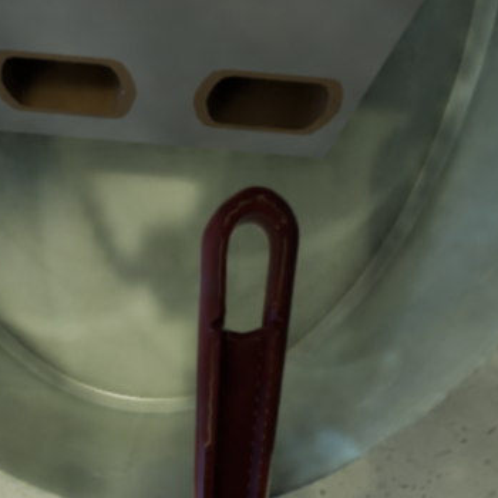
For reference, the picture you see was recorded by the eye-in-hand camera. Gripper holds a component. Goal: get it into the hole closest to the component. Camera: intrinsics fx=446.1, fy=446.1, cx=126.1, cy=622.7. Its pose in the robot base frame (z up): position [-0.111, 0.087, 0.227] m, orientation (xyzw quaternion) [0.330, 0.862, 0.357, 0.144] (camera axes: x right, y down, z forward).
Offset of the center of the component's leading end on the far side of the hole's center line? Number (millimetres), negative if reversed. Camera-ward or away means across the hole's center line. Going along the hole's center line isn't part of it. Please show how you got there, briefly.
Leading end at [253, 187], hole at [266, 104]
Gap along the axis ≈ 12.4 mm
Pushed straight in, it lands at [264, 105]
Its miss has a component of 0.1 px farther from the camera
Scale that way ≈ 4.08 px/mm
Offset = 0.1 / 4.08 = 0.0 mm
Answer: 0.0

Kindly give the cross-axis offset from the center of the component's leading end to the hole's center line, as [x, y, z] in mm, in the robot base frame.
[-0.3, 0.2, 0.1]

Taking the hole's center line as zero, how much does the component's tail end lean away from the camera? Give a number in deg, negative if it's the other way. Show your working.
If it were straight, the component would be seen about 65° from end-on
It's seen about 74° from end-on
Its tail end leans 74 - 65 = 9° farther from the camera, so its leading end points closer to the camera
Answer: 9

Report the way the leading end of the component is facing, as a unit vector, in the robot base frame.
[-0.62, -0.73, -0.30]

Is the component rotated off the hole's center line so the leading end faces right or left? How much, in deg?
4 degrees left

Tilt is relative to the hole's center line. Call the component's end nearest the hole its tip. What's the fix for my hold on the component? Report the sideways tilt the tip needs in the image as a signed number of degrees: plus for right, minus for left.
4°
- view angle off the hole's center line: 60 degrees
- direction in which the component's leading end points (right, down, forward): [-0.03, -0.89, -0.46]
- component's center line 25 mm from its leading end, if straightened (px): [235, 332]
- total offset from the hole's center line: 0.4 mm
